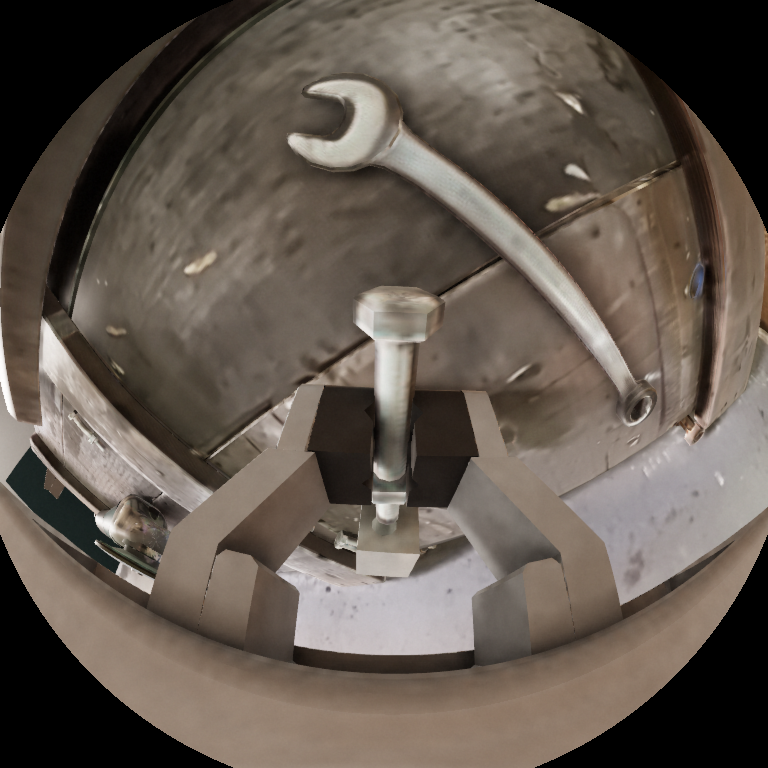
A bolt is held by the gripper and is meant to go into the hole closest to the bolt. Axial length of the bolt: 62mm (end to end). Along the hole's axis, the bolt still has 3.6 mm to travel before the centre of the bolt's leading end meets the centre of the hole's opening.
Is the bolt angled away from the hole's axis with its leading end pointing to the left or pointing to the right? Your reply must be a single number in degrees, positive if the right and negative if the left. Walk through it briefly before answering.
Leading end at [387, 516]
50 mm back along its center line: [394, 362]
If it were straight, that would be at [413, 365]
The difference has a component of 19.3 px to the left
At about 6.01 px/mm, that's 19.3 / 6.01 = 3.2 mm
Its tail end leans asin(3.2 / 50) = 4° that way, so its leading end points to the right
Final answer: 4
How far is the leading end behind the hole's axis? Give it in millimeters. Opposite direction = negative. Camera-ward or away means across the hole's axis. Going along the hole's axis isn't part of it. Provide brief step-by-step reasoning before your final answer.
Leading end at [387, 516], hole at [384, 524]
Gap along the axis ≈ 3.6 mm
Pushed straight in, it lands at [385, 522]
Its miss has a component of 2.6 px away from the viewer
Scale that way ≈ 2.89 px/mm
Offset = 2.6 / 2.89 = 0.9 mm
Final answer: 0.9
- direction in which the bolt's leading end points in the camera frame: [-0.02, 0.83, 0.56]
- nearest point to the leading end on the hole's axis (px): [385, 519]
